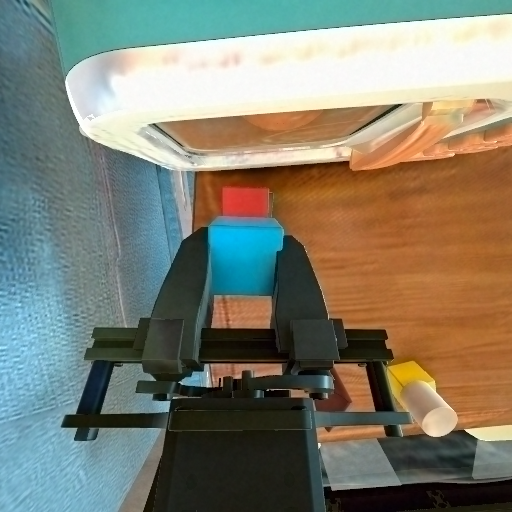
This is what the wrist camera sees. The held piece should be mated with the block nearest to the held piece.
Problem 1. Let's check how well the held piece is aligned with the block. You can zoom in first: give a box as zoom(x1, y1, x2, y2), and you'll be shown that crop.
zoom(160, 140, 350, 330)
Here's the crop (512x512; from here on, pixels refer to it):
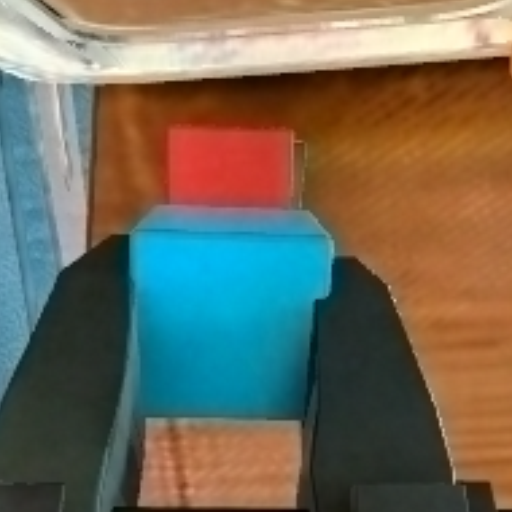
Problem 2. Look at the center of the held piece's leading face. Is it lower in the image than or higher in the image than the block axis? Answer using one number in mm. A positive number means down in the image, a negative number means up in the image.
0.2
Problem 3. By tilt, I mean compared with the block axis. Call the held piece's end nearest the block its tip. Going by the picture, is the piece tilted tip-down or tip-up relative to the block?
tip-up
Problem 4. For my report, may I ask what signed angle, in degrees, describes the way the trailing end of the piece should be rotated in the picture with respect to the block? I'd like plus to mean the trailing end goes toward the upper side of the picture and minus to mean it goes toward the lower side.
+3°
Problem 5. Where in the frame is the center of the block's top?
(228, 257)
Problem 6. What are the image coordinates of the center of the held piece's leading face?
(230, 284)
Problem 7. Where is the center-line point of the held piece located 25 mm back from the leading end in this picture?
(229, 324)
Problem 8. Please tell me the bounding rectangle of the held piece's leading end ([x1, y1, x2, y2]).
[151, 204, 312, 359]
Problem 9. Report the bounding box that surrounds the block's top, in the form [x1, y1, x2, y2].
[163, 125, 294, 378]
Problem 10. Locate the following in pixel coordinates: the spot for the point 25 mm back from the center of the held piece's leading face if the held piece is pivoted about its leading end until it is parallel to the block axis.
(230, 315)
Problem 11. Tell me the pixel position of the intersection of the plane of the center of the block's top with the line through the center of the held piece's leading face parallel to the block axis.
(230, 258)
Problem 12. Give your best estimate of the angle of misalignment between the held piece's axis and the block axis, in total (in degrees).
3°
